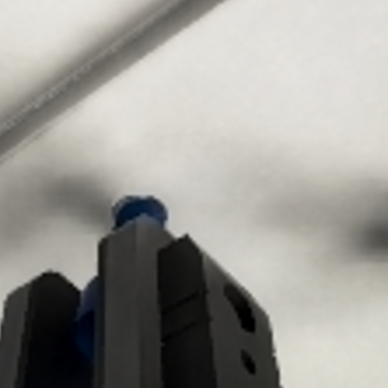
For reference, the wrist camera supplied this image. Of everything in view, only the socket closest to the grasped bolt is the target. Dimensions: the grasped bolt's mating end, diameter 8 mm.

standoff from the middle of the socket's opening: 0.9 mm
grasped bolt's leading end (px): (140, 219)
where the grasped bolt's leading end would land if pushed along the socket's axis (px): (140, 215)
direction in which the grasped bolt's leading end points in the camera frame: [0.20, -0.43, 0.88]
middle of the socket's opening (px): (139, 215)
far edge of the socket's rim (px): (139, 234)
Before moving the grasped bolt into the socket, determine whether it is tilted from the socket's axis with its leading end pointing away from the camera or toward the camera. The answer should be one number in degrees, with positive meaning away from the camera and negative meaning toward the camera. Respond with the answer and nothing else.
7
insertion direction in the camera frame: [0.10, -0.55, 0.83]
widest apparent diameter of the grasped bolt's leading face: 49 px
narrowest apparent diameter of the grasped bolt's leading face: 39 px
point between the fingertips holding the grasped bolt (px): (119, 326)
